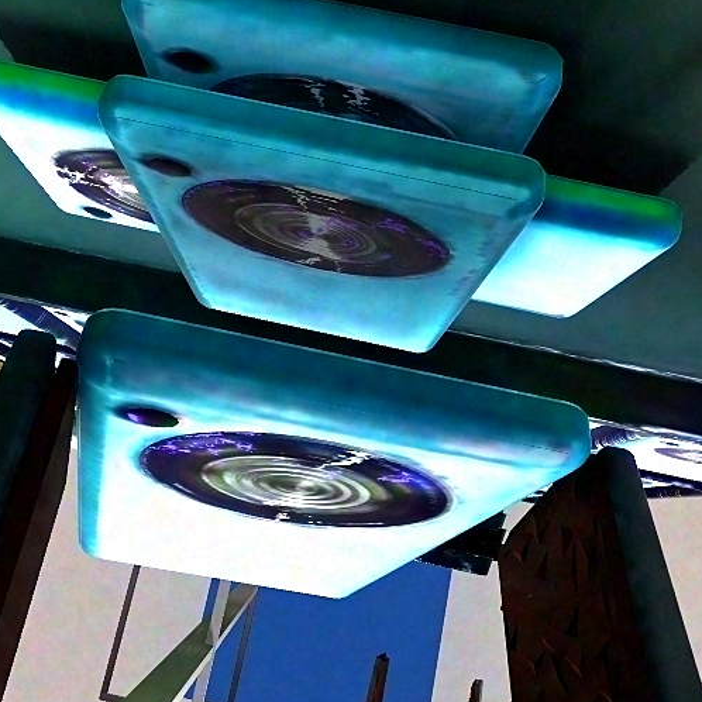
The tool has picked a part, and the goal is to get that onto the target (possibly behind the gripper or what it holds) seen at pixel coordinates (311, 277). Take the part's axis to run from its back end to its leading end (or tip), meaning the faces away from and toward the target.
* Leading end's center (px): (267, 479)
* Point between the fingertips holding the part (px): (311, 462)
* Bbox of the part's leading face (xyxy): [84, 297, 602, 566]
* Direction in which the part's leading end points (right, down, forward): [0.12, -0.84, 0.53]
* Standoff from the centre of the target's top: 34.5 mm
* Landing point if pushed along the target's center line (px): (315, 267)
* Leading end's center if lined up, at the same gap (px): (266, 480)

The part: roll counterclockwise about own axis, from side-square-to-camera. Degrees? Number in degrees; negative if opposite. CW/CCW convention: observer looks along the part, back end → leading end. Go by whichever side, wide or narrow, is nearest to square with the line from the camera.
-8

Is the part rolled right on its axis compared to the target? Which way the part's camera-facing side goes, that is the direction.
Yes

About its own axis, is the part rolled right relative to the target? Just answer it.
Yes

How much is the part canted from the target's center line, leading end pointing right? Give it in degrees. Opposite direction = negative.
-4

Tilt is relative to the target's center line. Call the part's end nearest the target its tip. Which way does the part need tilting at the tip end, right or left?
Right

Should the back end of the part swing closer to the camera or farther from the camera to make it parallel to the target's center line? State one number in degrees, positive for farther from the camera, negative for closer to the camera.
+14

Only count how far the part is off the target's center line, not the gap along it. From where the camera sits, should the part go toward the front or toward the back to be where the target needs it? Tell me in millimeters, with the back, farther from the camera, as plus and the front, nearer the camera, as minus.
+7.6 mm

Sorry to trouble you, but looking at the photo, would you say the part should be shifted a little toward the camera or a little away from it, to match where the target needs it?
away
